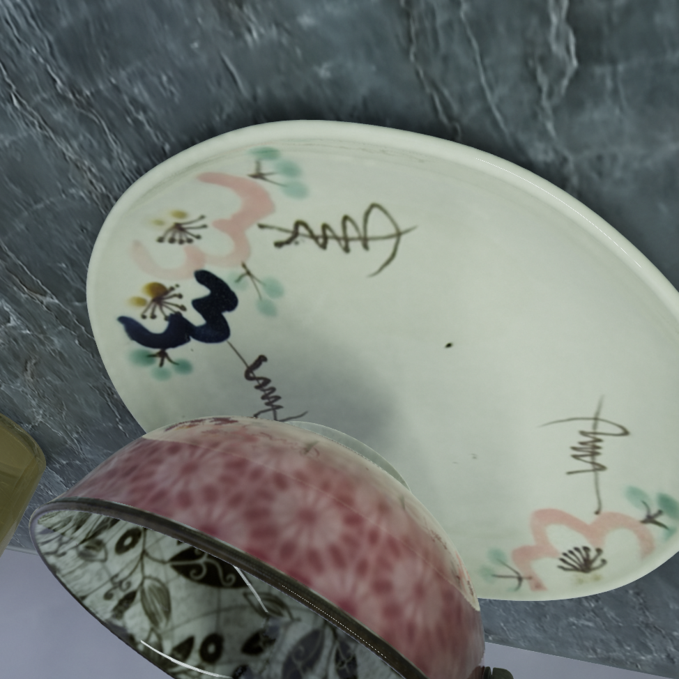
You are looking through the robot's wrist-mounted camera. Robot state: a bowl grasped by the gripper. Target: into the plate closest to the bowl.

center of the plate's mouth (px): (368, 421)
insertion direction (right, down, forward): [0.34, -0.69, 0.64]
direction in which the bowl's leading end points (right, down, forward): [0.43, -0.69, 0.58]
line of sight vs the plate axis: 53°
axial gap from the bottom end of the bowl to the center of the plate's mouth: 28.0 mm
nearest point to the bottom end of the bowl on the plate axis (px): (339, 493)

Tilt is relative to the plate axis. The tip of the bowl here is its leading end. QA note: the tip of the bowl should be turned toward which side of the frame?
Left

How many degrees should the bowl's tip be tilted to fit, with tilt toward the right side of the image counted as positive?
-5°

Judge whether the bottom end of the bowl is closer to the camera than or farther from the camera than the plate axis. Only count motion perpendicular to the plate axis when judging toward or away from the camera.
closer

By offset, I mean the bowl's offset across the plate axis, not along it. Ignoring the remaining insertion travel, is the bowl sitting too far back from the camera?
No.

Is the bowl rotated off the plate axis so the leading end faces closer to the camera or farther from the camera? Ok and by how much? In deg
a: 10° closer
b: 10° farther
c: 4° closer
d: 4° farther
c

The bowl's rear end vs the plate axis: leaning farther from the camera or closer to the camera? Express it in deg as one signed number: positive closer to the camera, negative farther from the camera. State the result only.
-4
